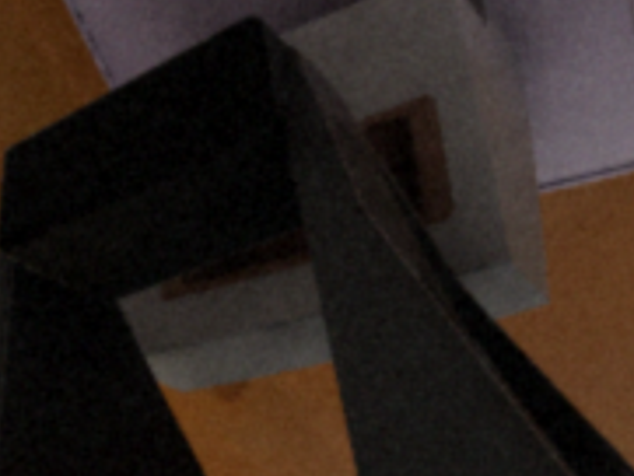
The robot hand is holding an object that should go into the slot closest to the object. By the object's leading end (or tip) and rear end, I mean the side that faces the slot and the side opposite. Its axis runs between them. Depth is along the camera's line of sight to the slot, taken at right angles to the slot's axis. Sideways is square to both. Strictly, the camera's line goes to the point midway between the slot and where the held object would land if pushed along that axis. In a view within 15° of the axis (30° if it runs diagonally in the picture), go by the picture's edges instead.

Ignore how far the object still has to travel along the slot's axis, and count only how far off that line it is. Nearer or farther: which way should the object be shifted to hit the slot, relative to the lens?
Farther
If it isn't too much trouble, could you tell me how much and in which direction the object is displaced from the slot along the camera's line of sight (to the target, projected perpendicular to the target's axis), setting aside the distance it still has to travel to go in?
10.5 mm toward the camera
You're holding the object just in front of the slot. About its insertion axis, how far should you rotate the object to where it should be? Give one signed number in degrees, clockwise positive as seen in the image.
+5°
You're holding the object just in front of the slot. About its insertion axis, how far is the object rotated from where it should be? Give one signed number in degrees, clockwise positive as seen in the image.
-5°
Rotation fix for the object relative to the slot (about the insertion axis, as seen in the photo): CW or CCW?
CW
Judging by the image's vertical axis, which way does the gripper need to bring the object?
Up
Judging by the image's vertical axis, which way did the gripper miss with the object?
Down
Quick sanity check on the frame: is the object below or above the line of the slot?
Below
